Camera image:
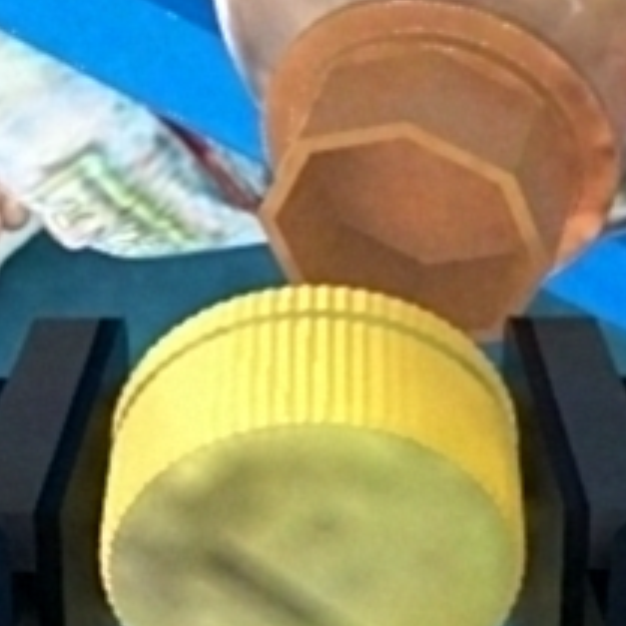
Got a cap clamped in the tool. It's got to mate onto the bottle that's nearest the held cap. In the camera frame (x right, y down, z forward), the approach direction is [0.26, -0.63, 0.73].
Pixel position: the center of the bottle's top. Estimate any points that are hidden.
(401, 242)
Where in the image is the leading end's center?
(315, 445)
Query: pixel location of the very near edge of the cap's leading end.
(366, 288)
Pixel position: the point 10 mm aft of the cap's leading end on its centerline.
(315, 539)
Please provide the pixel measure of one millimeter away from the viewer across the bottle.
8.9
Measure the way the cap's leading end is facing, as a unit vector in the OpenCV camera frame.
[-0.01, -0.58, 0.82]
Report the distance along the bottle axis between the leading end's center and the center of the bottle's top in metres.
0.0223 m
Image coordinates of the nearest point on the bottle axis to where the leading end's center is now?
(329, 433)
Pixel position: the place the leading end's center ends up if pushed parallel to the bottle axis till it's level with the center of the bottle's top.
(387, 255)
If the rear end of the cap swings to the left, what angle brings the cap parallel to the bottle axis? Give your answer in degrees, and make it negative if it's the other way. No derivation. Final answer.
14
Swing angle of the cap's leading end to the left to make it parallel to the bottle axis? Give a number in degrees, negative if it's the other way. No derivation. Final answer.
-14
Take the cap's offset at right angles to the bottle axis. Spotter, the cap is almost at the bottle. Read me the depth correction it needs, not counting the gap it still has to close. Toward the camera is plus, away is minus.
+1.9 mm
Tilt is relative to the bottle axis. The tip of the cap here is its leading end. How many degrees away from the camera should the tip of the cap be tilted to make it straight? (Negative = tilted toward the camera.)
-9°
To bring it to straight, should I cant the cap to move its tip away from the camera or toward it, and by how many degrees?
Tip toward the camera, 9°
